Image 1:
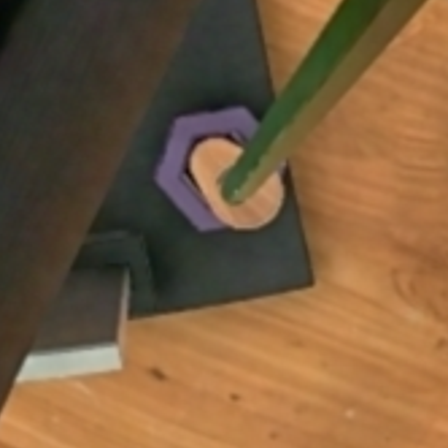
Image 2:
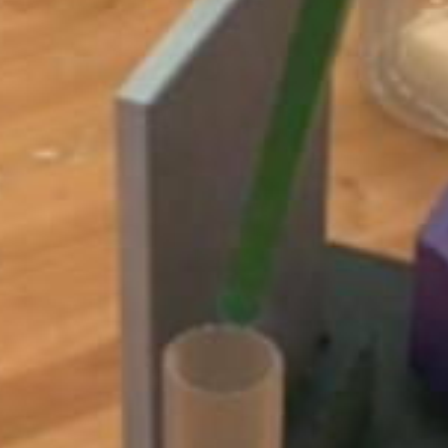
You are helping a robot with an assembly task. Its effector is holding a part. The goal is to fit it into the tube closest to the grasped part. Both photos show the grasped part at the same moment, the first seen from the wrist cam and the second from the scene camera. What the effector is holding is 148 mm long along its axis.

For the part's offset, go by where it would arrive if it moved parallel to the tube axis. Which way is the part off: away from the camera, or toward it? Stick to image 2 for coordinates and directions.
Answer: away
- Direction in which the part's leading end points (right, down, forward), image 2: [-0.28, 0.57, 0.77]
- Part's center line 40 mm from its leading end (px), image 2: (317, 35)
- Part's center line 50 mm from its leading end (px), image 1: (280, 133)

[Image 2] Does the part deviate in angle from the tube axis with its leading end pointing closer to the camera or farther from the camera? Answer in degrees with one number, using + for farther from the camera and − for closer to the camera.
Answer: +9

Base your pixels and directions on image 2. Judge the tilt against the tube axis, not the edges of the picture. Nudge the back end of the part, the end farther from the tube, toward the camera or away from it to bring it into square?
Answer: Away from it
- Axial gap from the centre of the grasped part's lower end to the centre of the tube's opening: 3.7 mm
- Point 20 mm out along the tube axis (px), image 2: (223, 202)
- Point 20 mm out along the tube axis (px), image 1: (258, 204)
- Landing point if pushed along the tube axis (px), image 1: (230, 192)
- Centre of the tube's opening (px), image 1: (245, 192)
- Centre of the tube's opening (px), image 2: (222, 359)

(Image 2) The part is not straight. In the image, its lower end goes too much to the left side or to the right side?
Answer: left

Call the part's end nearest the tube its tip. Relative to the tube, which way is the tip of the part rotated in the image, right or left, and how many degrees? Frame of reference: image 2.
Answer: Left, 10 degrees
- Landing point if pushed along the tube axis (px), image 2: (236, 348)
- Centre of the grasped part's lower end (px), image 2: (236, 320)
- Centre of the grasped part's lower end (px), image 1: (232, 194)
